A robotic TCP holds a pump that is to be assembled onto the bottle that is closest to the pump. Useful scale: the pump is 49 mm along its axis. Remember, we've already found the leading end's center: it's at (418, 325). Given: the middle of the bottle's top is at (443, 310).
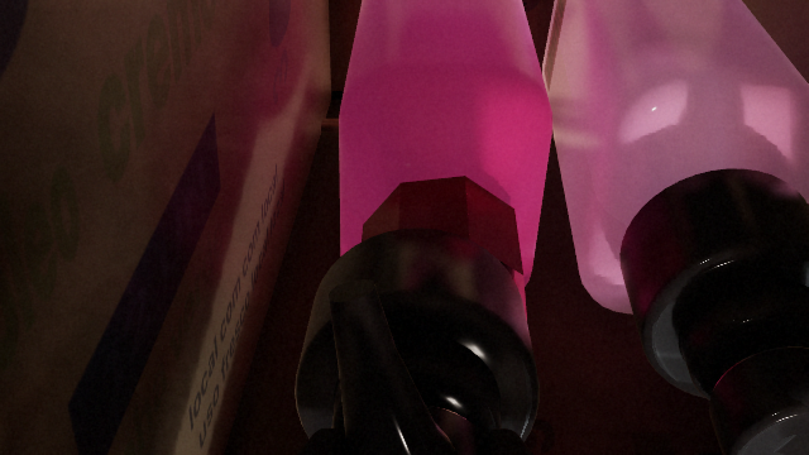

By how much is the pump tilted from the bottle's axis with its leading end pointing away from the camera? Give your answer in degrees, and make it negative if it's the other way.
12
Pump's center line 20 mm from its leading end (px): (417, 395)
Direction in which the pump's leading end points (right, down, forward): [0.02, -0.40, 0.92]
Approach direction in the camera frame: [0.02, -0.58, 0.81]
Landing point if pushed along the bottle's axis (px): (418, 310)
